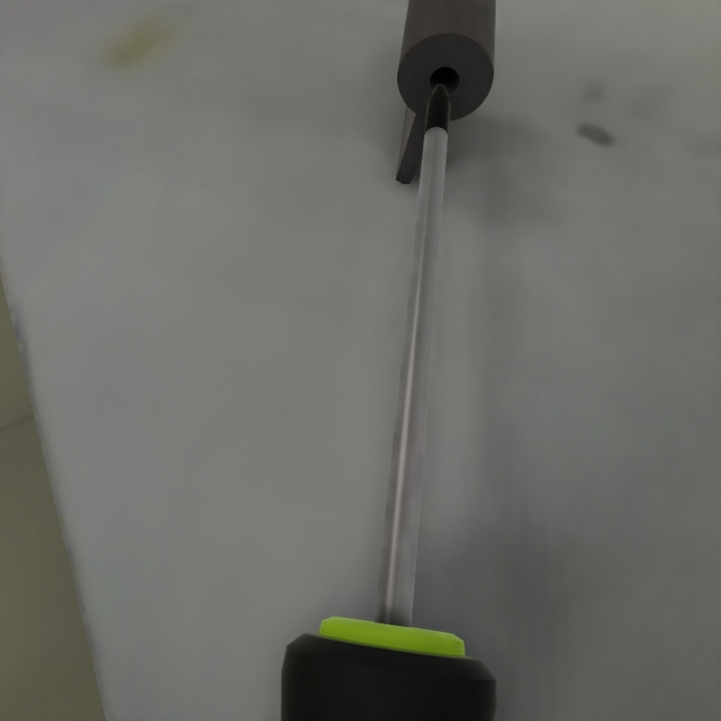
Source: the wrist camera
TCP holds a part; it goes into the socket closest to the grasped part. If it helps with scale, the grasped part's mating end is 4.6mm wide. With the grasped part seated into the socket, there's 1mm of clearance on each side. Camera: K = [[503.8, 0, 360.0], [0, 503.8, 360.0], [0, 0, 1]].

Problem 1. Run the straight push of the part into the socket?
Not yet. Shift the part 1 mm right and 7 mm farther from the camera. Then guide it straight in.
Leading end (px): x=440, y=86
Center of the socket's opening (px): x=444, y=81
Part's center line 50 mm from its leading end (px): x=422, y=288
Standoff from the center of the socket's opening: 12 mm
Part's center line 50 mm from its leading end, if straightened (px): x=420, y=290
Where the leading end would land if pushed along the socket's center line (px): x=444, y=49
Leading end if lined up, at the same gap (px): x=441, y=117
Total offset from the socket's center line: 7 mm
